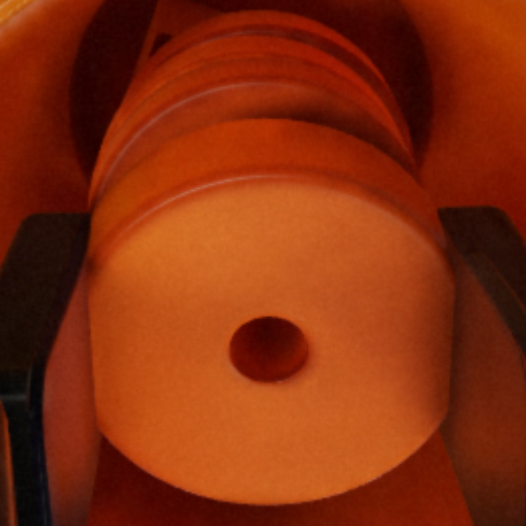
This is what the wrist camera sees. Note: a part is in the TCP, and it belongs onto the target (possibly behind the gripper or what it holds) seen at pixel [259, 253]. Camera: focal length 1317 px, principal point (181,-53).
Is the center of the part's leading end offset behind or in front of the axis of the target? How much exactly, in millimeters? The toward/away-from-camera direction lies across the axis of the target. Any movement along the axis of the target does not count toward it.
behind, 0.1 mm
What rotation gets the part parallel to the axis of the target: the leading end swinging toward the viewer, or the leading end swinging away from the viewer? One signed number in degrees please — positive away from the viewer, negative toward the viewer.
+13
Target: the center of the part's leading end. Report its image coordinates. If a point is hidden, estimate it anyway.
(263,282)
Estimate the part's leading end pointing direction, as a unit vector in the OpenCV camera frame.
[0.02, -0.37, 0.93]
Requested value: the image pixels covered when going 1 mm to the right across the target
9.7
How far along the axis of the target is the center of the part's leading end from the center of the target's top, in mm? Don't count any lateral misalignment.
7.4 mm
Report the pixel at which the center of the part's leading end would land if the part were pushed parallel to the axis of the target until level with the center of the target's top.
(260,254)
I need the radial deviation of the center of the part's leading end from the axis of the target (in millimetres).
0.1 mm
